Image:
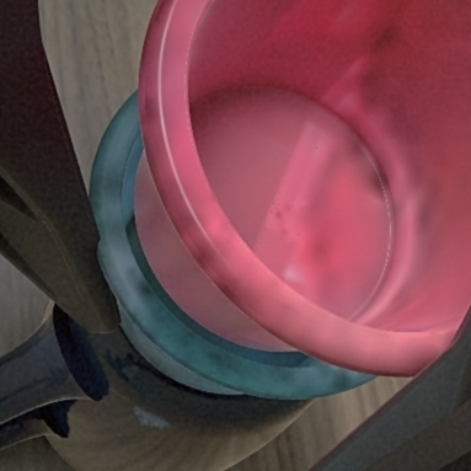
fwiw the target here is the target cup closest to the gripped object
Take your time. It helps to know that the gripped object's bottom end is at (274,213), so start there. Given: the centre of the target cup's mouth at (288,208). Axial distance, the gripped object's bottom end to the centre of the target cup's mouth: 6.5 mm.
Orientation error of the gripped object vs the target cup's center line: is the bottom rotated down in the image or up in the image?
Up
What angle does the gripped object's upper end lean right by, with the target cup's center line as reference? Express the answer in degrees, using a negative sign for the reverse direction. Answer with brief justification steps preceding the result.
Bottom at (274,213)
30 mm back along its center line: (345,160)
If it were straight, that would be at (333,139)
The difference has a component of 13.4 px right
At about 5.98 px/mm, that's 13.4 / 5.98 = 2.2 mm
Its upper end leans asin(2.2 / 30) = 4° that way, so its bottom points left
Answer: 4
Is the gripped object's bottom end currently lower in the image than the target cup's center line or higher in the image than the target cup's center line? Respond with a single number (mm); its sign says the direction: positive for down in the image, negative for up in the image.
4.8
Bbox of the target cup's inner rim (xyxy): [122, 68, 430, 365]
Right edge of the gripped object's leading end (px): (394,238)
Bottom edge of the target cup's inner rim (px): (281,367)
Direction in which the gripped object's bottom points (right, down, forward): [-0.48, 0.26, 0.84]
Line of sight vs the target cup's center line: 31 deg
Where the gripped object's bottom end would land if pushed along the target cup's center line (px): (263,225)
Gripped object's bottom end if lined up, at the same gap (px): (299,195)
